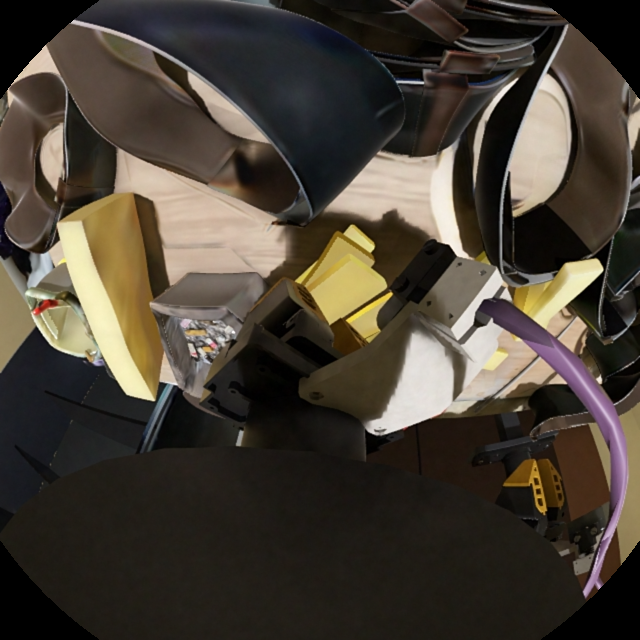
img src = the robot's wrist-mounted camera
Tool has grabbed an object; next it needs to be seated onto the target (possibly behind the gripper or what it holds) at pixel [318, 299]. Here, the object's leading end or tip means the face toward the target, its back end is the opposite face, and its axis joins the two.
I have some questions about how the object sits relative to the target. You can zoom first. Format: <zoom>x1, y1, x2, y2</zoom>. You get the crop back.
<zoom>210, 180, 440, 410</zoom>
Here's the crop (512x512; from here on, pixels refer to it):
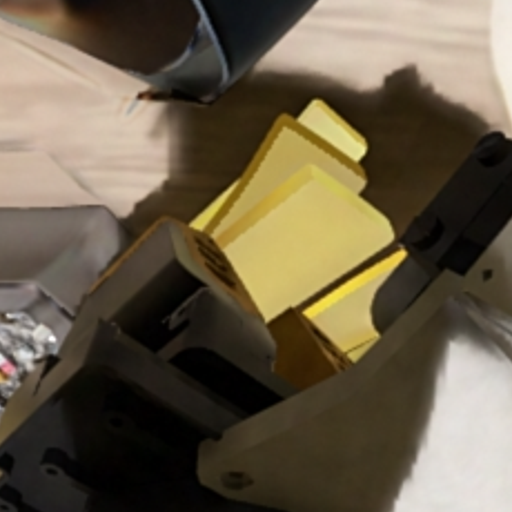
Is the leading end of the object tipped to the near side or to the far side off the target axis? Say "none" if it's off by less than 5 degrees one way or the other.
none
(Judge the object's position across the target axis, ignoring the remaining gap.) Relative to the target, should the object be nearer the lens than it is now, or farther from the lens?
Nearer
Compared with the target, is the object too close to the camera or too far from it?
Too far
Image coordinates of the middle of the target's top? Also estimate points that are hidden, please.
[240, 265]
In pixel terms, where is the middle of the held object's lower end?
[239, 274]
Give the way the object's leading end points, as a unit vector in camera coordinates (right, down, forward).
[0.11, -0.67, 0.74]
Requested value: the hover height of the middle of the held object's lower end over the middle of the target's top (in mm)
1.1
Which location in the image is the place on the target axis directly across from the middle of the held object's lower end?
[240, 267]
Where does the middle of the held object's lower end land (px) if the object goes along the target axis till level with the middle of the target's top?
[240, 272]
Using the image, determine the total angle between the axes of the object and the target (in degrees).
1
